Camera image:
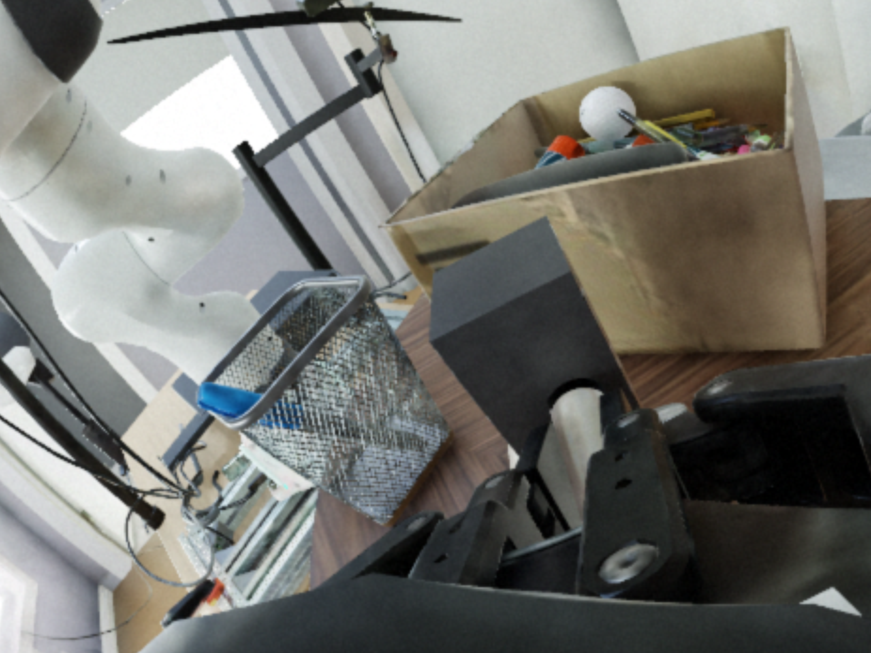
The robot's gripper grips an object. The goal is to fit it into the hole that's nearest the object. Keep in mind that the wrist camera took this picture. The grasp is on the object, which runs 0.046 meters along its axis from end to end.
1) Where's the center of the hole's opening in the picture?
(576, 401)

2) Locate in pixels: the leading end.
(578, 406)

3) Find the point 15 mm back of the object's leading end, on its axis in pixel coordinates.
(590, 443)

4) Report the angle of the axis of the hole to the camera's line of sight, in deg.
42.6 deg

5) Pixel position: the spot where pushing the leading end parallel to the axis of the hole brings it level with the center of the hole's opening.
(575, 399)

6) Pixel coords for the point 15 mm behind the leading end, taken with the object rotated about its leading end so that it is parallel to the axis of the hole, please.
(589, 441)
